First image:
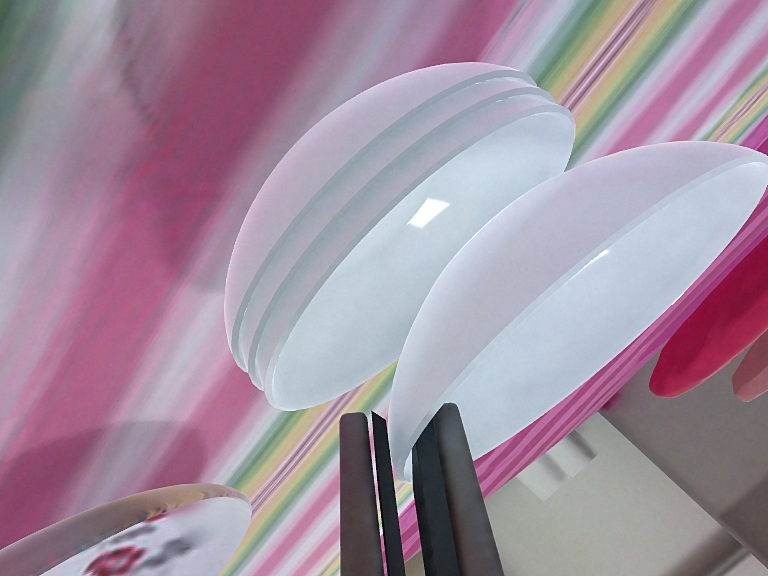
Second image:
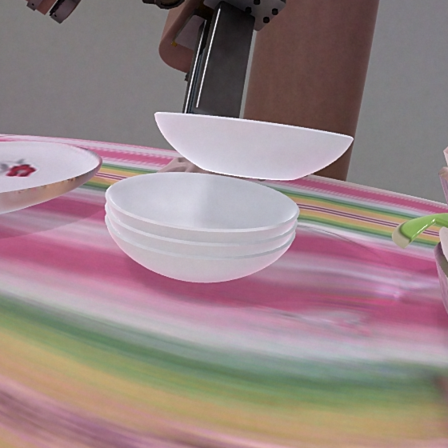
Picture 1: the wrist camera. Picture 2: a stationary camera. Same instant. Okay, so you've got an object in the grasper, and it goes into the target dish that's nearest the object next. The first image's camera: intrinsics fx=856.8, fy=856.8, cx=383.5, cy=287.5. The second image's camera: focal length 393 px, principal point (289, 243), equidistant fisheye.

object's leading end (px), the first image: (511, 253)
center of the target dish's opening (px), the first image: (428, 270)
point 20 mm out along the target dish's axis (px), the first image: (501, 344)
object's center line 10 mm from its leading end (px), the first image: (549, 294)
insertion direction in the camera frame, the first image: [-0.66, -0.69, 0.30]
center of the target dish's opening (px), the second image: (203, 195)
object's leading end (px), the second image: (248, 171)
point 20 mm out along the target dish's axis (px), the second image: (208, 146)
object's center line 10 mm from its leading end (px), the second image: (251, 146)
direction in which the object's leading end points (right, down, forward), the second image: [-0.14, 0.95, 0.27]
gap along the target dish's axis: 12 mm
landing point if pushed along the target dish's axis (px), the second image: (244, 198)
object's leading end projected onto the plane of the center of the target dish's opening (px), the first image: (465, 209)
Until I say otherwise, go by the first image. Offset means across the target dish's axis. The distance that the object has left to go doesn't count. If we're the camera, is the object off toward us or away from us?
toward us
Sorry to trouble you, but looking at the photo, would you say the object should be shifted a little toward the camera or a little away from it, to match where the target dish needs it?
away
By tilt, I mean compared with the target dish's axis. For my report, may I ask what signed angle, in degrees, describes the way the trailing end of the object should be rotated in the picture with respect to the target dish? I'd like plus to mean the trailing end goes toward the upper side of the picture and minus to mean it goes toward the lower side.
+3°
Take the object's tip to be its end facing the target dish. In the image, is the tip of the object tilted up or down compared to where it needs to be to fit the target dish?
up
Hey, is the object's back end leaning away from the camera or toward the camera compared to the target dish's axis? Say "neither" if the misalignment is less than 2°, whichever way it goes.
toward
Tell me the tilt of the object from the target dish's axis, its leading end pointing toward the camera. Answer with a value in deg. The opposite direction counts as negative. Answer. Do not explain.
-4
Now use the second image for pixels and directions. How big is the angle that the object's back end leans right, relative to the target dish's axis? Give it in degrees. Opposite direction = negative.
0
